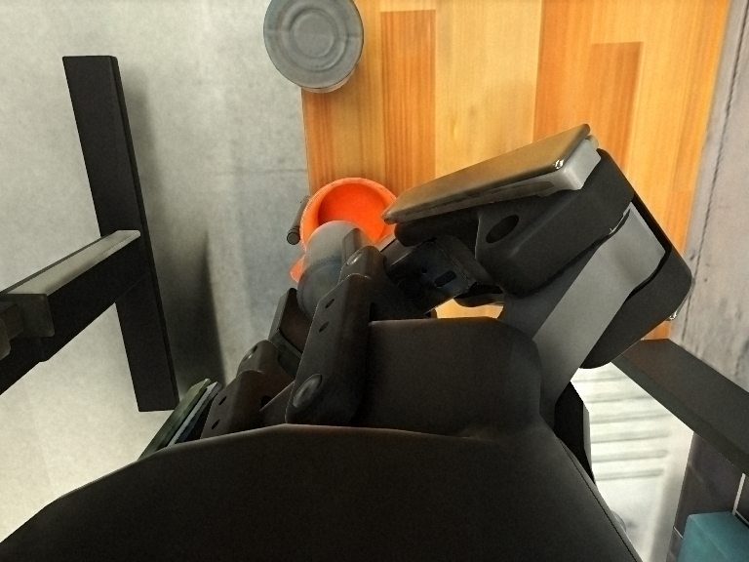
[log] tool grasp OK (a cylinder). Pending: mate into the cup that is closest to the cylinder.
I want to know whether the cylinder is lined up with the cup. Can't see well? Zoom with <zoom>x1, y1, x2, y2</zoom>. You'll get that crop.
<zoom>180, 110, 440, 370</zoom>
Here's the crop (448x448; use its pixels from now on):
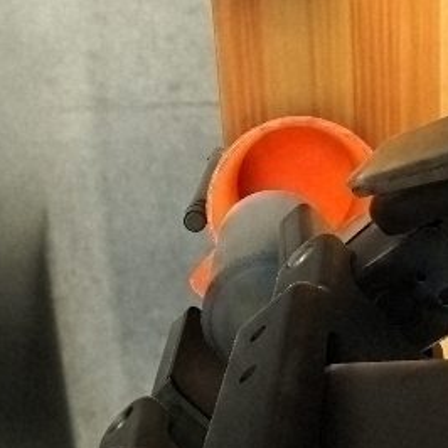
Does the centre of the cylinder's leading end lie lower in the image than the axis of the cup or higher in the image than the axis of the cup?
higher
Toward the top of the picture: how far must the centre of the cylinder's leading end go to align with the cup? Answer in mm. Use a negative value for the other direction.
-4.0
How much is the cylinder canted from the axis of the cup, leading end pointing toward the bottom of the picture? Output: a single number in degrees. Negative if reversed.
0
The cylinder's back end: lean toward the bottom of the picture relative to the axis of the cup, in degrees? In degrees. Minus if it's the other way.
0
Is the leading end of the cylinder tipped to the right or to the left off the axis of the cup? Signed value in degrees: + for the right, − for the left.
+1
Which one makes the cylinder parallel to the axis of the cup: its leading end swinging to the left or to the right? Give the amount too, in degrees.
left, 1°
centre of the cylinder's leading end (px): (273, 244)
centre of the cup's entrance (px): (299, 210)
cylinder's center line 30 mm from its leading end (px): (273, 282)
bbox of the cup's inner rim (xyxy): [212, 124, 386, 292]
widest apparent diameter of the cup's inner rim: 174 px
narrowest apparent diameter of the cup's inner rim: 168 px
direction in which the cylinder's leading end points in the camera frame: [-0.06, -0.34, 0.94]
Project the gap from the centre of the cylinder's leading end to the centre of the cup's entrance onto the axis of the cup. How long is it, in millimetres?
Can't tell exactly when looking along the axis: roughly 37 to 64 mm. A look from the side would settle it.
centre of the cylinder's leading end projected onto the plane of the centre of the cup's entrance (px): (273, 198)
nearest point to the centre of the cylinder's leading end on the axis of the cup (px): (307, 259)
